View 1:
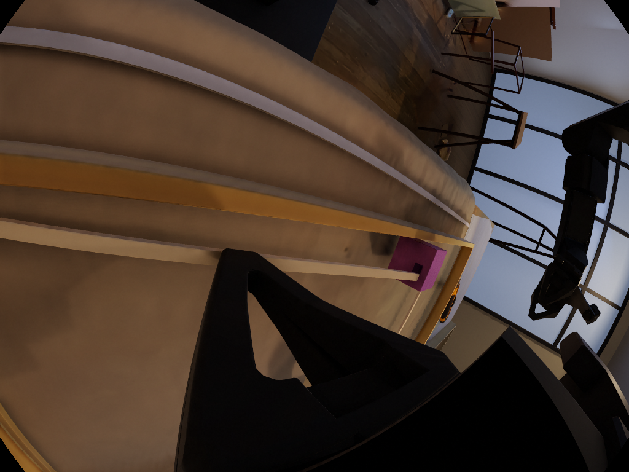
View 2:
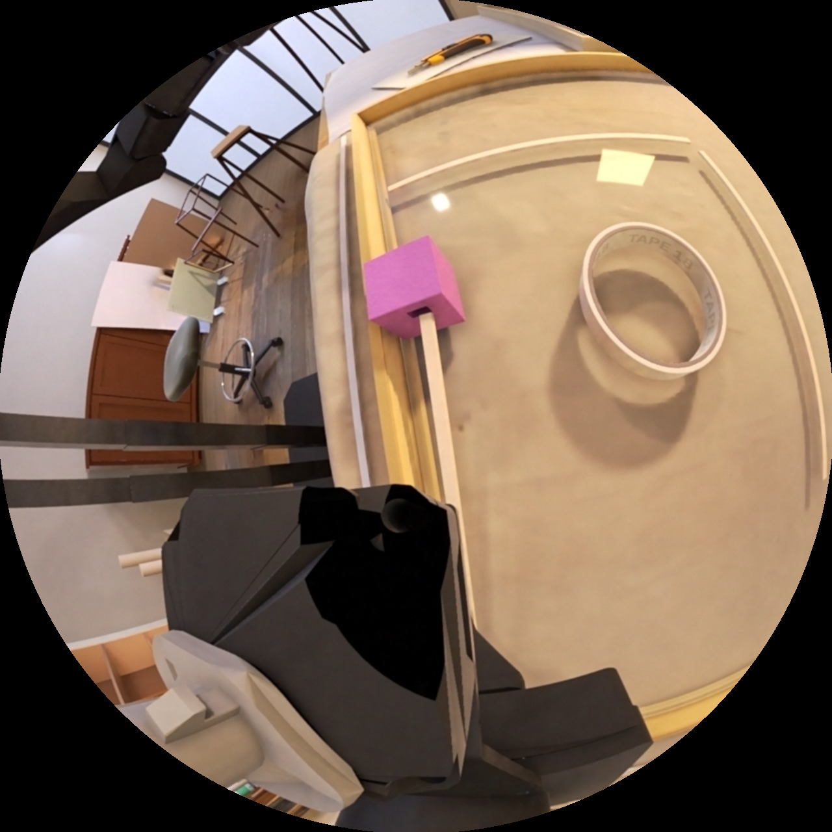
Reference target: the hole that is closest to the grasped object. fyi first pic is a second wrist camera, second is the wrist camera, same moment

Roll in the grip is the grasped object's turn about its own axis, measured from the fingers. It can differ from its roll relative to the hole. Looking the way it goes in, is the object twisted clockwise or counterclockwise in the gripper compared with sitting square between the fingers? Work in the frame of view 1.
It's twisted counterclockwise in the gripper.
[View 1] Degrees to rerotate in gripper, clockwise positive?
+16°
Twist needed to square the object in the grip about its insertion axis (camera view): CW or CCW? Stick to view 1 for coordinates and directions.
CW
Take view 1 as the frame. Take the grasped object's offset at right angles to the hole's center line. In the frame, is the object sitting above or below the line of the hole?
Below
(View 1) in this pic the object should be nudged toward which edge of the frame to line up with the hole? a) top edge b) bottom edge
a
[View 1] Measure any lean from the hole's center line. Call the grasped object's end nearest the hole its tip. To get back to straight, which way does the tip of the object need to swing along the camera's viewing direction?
Away from the camera
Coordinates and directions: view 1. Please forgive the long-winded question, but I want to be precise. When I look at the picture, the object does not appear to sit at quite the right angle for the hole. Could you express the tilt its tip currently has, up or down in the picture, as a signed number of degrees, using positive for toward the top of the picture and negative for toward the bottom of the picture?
-5°
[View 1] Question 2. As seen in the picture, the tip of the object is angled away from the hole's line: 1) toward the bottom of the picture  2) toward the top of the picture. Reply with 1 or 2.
1
